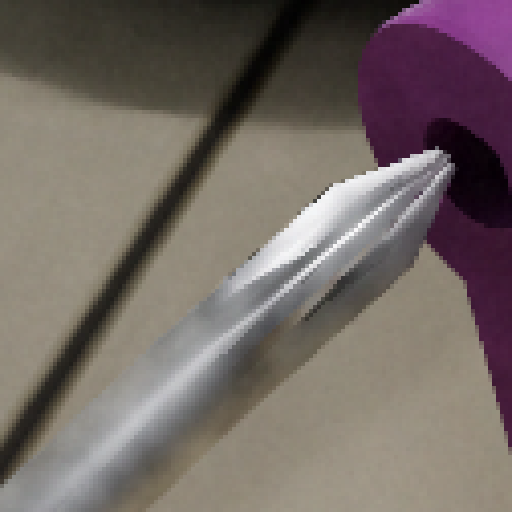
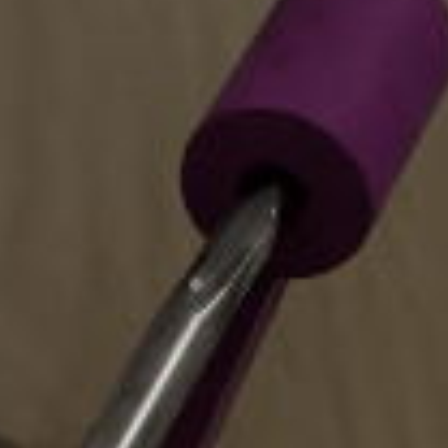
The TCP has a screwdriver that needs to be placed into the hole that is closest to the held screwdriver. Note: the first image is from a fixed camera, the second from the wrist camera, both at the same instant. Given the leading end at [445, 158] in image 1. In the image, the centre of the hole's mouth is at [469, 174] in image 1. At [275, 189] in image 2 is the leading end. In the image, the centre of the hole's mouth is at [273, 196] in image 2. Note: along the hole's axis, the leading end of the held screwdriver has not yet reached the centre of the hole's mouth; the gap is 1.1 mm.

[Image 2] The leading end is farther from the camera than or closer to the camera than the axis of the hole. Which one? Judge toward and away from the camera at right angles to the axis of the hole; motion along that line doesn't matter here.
Closer
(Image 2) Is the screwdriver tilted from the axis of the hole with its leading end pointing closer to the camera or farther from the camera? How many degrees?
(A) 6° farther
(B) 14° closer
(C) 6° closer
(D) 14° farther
B
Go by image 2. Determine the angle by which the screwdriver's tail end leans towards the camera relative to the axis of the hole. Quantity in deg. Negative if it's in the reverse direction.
-14
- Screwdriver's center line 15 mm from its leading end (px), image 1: [224, 365]
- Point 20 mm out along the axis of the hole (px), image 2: [189, 341]
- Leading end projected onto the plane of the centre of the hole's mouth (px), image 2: [279, 181]
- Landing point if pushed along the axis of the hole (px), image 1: [463, 147]
